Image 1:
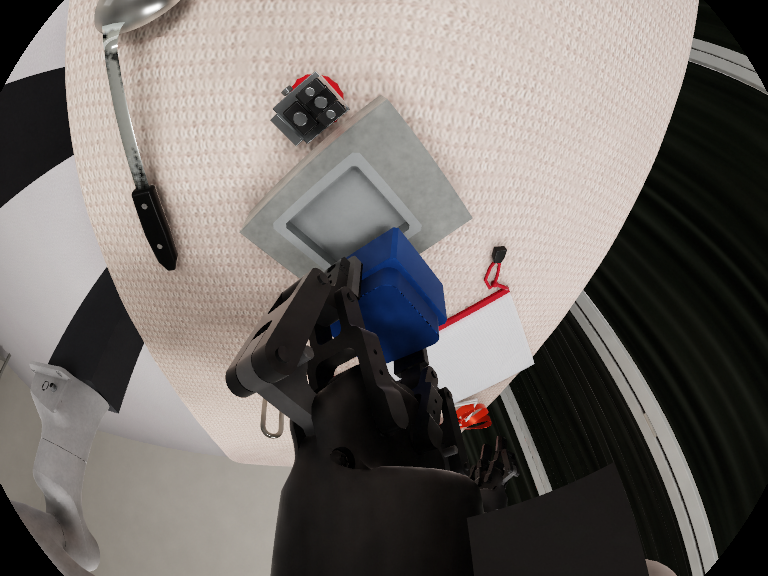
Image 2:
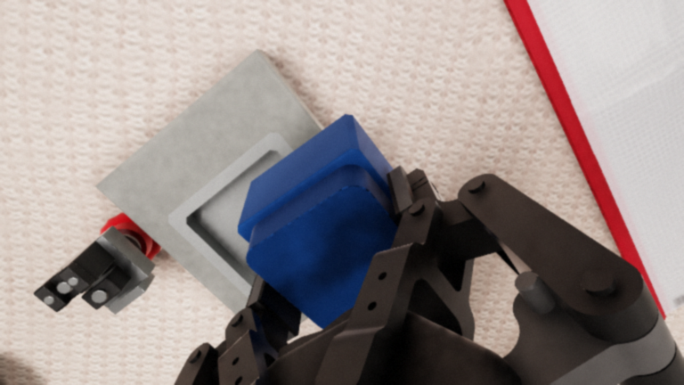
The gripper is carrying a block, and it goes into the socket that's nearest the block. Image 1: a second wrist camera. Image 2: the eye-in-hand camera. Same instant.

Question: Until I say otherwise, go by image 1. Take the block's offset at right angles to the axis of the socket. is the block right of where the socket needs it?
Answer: yes
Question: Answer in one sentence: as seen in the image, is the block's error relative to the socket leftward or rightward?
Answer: Its error is rightward.
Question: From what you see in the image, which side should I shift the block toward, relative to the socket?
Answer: The left
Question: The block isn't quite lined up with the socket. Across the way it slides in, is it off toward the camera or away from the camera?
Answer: away
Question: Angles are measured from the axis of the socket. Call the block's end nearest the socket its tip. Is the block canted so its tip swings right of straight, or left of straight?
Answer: Right
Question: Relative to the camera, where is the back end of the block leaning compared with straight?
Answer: Toward the camera
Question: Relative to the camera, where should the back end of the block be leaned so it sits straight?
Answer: Away from the camera
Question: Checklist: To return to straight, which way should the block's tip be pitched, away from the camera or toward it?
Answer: The tip should be pitched 5° toward the camera.
